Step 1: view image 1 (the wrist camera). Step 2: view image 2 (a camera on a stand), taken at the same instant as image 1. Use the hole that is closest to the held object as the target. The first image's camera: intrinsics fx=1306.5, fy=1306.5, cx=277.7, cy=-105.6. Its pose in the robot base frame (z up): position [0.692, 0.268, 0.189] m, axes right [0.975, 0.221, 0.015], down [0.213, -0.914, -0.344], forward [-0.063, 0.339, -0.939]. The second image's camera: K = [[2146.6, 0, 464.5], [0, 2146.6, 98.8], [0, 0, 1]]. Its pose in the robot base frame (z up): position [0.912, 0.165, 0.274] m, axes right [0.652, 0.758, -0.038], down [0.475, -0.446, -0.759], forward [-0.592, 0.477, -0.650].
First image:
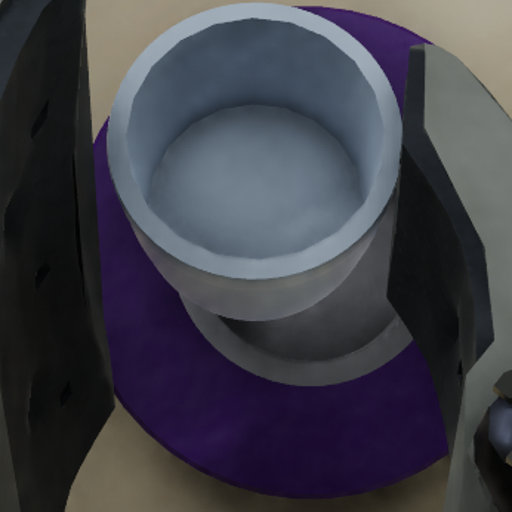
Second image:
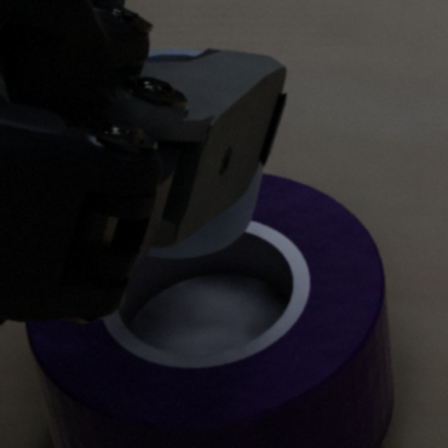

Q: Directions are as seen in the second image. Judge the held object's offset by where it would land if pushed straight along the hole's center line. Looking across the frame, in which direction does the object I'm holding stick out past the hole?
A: To the left.

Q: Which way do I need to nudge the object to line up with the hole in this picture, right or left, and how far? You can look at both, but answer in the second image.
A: Right, 3.1 mm
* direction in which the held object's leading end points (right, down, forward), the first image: [-0.01, 0.55, 0.83]
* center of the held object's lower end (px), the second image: (173, 217)
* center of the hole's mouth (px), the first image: (309, 236)
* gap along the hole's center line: 11.3 mm
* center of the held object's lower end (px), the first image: (255, 212)

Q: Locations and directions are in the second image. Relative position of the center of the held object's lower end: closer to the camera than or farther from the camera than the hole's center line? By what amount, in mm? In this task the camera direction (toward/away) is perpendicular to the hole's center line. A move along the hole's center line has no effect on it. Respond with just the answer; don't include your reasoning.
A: 5.9 mm farther

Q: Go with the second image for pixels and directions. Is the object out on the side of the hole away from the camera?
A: Yes
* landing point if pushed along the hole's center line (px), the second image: (182, 267)
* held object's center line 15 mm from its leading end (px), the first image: (255, 162)
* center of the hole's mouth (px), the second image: (205, 289)
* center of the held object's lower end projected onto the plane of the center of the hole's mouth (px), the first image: (255, 223)

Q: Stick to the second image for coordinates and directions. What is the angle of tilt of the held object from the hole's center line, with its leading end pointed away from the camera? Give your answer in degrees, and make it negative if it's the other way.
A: -9

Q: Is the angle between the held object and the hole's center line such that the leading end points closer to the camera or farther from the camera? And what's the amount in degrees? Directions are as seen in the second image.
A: 9° closer

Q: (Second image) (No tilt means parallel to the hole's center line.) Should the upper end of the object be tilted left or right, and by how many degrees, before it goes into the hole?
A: Left, 10 degrees

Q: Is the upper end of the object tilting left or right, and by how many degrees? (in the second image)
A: Right, 10 degrees
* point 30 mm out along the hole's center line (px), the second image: (182, 151)
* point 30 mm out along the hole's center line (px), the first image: (320, 206)

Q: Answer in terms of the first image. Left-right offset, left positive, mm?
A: 6.5 mm

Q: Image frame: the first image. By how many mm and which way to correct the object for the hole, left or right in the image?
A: 6.5 mm right
